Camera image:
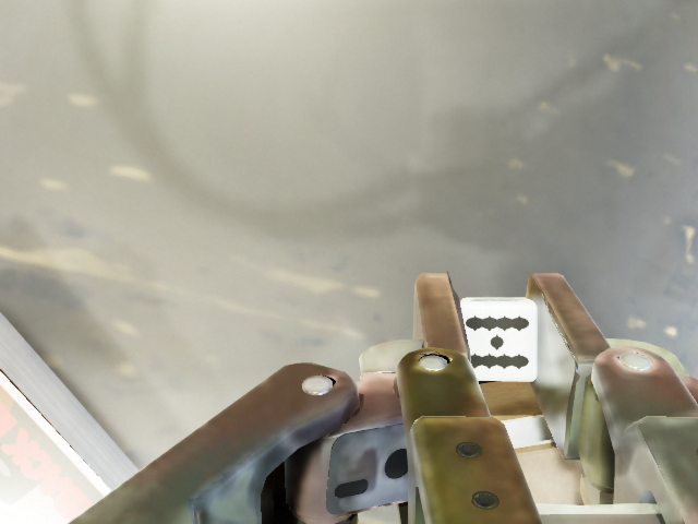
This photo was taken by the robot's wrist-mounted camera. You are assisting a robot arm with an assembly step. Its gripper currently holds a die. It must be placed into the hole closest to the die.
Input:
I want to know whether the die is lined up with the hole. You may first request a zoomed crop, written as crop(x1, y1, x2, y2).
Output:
crop(380, 250, 610, 480)
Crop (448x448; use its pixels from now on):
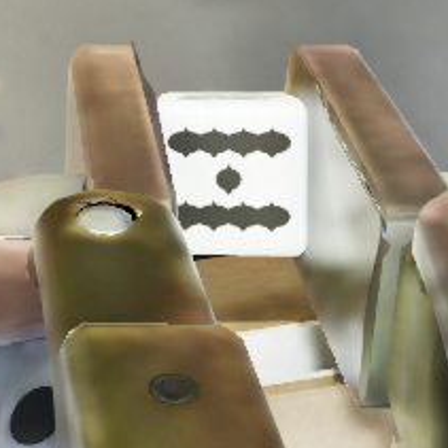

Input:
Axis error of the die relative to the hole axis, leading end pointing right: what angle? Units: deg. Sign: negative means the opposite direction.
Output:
-8

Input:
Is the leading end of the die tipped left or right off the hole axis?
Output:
Left

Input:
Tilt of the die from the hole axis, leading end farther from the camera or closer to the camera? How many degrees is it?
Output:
Closer, 2°

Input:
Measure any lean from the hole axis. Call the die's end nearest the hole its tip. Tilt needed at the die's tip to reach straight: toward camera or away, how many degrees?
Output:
Away, 2°

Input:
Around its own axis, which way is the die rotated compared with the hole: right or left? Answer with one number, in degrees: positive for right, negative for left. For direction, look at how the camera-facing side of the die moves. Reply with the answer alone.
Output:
-9

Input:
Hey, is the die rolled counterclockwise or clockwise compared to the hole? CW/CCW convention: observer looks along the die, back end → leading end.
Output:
Clockwise

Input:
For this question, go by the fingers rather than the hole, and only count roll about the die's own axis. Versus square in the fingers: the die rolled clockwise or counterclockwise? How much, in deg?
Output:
Clockwise, 10°

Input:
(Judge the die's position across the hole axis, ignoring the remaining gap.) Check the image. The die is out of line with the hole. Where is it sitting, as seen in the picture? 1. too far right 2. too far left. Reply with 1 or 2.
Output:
2

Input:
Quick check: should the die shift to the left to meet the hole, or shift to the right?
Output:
It should shift to the right.

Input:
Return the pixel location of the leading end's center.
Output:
[228, 244]

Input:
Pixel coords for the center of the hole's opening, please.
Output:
[284, 351]

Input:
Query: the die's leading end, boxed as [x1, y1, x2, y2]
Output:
[151, 231, 307, 258]

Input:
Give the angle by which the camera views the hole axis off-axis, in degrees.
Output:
75°

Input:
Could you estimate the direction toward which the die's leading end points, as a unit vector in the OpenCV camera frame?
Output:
[0.01, 1.00, 0.02]

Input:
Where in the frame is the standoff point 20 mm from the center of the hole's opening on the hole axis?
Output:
[256, 167]

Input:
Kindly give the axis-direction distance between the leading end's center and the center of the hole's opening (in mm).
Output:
12 mm

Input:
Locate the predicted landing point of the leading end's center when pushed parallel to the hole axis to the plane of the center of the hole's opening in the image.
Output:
[245, 357]

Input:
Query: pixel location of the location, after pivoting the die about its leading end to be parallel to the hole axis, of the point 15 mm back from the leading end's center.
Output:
[206, 105]

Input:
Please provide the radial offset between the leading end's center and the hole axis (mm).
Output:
4 mm
